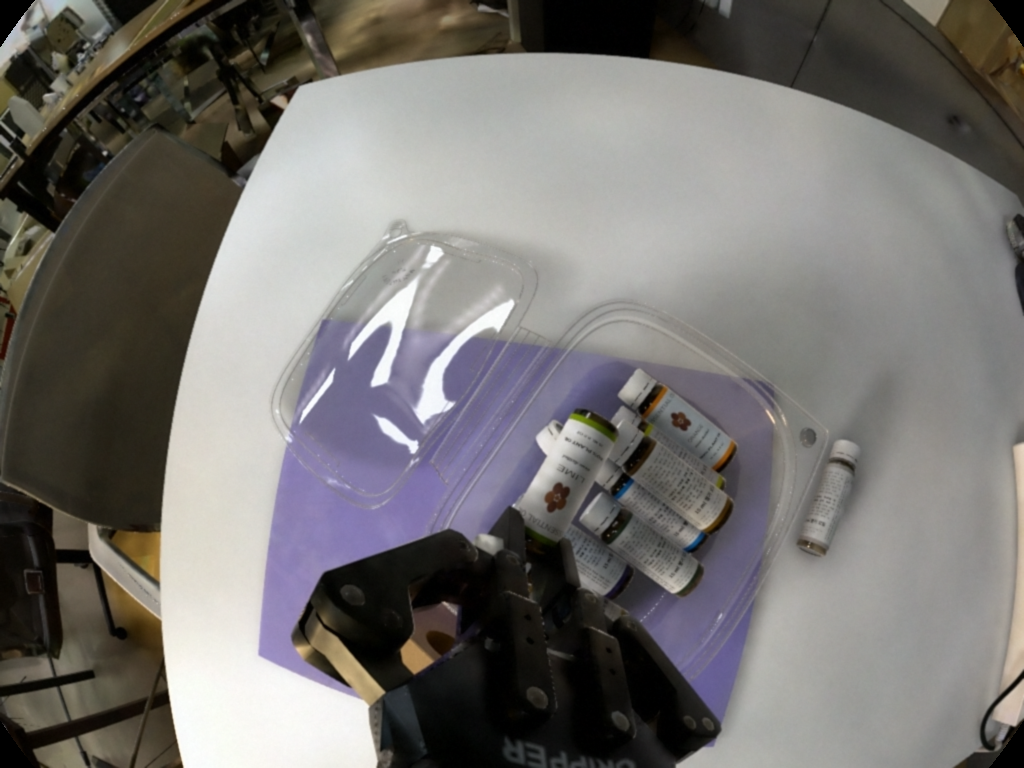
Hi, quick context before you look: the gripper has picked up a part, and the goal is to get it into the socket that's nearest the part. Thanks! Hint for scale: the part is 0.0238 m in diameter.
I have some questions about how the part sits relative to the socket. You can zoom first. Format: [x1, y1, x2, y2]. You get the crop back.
[360, 348, 780, 768]
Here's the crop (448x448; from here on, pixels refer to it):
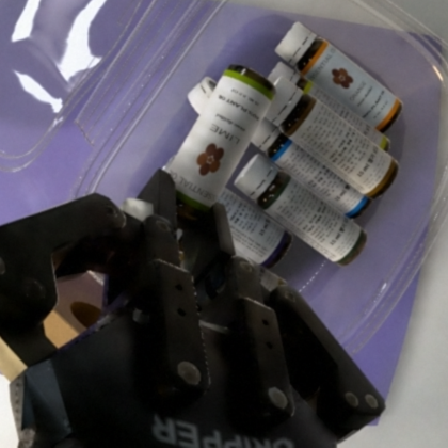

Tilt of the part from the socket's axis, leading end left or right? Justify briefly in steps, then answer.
Leading end at (170, 221)
50 mm back along its center line: (231, 117)
If it were straight, that would be at (233, 119)
The difference has a component of 3.2 px left
At about 2.38 px/mm, that's 3.2 / 2.38 = 1.3 mm
Its tail end leans asin(1.3 / 50) = 1° that way, so its leading end points right
=> Right

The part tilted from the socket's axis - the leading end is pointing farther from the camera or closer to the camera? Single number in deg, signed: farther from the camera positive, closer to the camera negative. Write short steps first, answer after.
If it were straight, the part would be seen about 82° from end-on
It's seen about 81° from end-on
Its tail end leans 82 - 81 = 1° closer to the camera, so its leading end points farther from the camera
=> 1

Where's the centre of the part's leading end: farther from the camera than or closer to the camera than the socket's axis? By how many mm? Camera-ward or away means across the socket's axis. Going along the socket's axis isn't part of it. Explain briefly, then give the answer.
Leading end at (170, 221), socket at (97, 320)
Gap along the axis ≈ 56.5 mm
Pushed straight in, it lands at (99, 324)
Its miss has a component of 2.3 px closer to the camera
Scale that way ≈ 0.88 px/mm
Offset = 2.3 / 0.88 = 2.6 mm
=> 2.6 mm closer

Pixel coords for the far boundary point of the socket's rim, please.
(104, 311)

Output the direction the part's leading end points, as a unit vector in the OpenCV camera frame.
[-0.51, 0.84, -0.18]

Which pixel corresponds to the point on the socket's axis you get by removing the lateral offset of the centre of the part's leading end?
(167, 218)

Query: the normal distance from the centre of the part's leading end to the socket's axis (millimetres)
3.0
